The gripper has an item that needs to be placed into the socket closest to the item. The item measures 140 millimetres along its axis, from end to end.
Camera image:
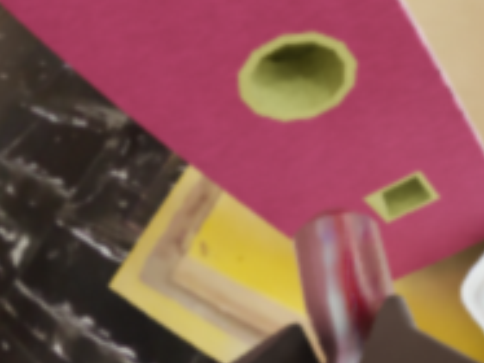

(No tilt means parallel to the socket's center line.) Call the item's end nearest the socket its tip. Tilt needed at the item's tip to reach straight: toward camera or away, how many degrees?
Away, 5°

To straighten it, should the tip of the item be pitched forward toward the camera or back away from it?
The tip should be pitched back away from the camera.

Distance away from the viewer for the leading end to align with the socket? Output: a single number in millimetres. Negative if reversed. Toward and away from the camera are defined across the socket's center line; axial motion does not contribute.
-14

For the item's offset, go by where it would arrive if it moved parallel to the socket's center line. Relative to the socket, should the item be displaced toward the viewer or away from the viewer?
Toward the viewer

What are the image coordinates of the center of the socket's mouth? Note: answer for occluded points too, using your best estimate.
x=298, y=79

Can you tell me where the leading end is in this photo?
x=331, y=219

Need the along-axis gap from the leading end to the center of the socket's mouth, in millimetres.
35 mm

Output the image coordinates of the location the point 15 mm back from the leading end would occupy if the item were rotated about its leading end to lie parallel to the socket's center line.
x=345, y=272

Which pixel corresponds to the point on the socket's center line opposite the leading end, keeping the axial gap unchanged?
x=324, y=188

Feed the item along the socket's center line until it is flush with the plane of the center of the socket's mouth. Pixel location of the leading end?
x=305, y=113
